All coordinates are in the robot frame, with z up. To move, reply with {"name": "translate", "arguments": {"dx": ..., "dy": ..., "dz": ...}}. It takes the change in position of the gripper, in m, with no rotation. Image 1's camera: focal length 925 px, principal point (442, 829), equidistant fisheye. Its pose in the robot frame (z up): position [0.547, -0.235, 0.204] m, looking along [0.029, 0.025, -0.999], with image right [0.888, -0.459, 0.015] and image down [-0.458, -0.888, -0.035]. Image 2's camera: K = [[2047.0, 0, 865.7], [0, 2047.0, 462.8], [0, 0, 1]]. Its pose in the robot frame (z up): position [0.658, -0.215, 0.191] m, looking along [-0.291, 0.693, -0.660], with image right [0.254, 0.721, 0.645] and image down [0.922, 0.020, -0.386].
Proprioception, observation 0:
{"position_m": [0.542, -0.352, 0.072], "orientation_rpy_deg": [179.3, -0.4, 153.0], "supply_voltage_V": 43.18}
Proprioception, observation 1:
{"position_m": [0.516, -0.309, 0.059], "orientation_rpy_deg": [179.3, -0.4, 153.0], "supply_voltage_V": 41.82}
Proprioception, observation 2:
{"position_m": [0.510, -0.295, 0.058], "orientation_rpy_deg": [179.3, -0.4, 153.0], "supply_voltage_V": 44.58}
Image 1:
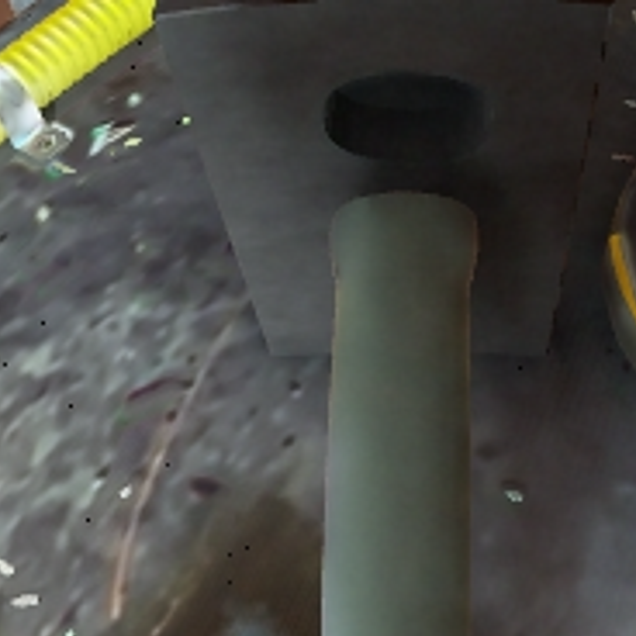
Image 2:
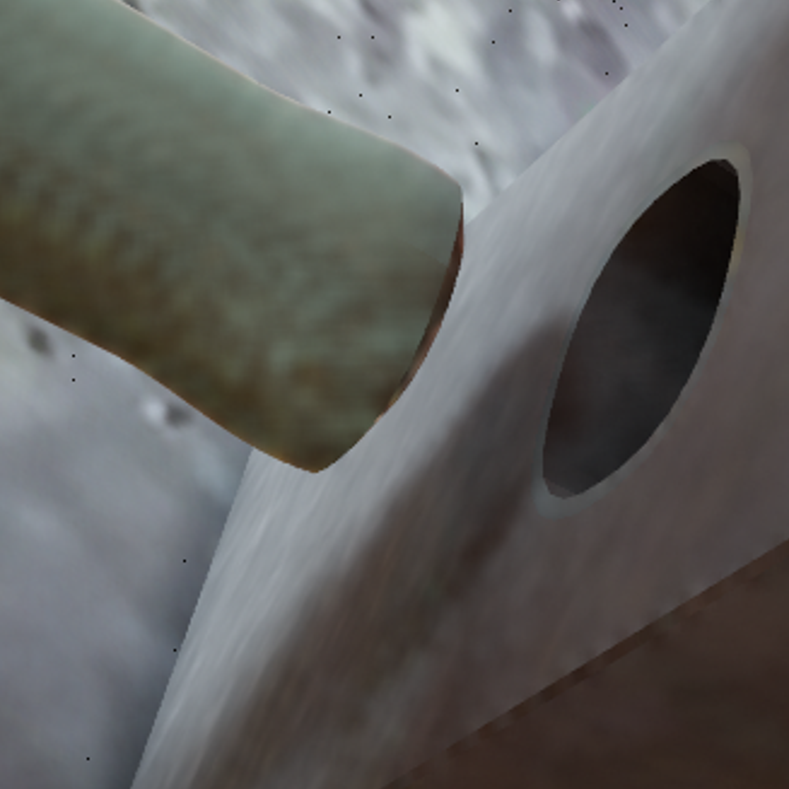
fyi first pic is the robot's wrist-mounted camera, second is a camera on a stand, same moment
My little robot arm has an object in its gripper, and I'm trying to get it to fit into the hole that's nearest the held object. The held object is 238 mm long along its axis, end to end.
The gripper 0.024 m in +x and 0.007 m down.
{"name": "translate", "arguments": {"dx": 0.024, "dy": 0.000, "dz": -0.007}}
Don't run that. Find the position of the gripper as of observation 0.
[0.542, -0.352, 0.072]
